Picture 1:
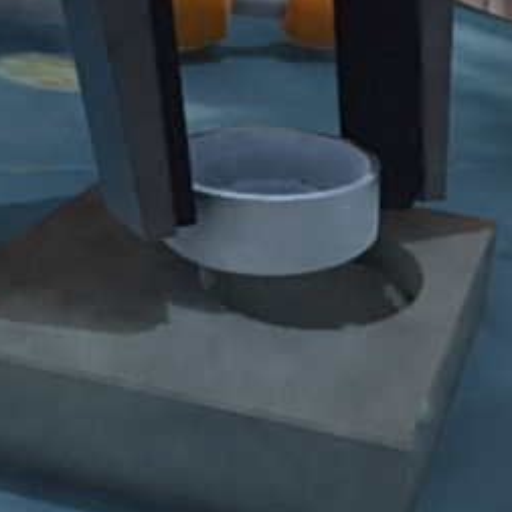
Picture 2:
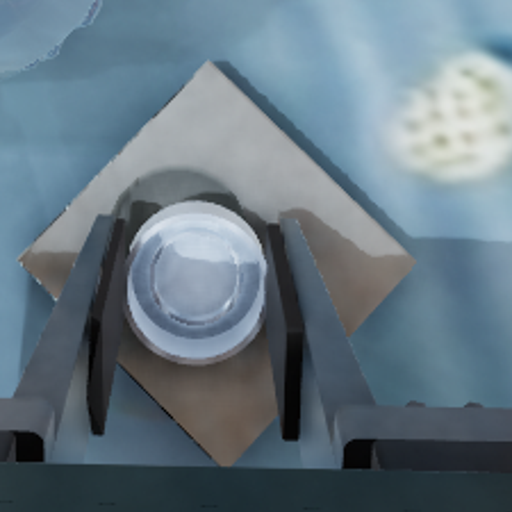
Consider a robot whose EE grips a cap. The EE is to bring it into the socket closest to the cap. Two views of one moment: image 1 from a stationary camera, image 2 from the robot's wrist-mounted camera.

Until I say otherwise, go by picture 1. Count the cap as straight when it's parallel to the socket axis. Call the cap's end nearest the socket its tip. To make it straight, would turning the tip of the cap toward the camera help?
No
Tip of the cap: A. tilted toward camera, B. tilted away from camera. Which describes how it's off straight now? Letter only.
A
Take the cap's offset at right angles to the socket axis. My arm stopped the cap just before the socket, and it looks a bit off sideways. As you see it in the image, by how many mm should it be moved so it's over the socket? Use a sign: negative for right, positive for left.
-7.0 mm
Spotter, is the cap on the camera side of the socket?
No
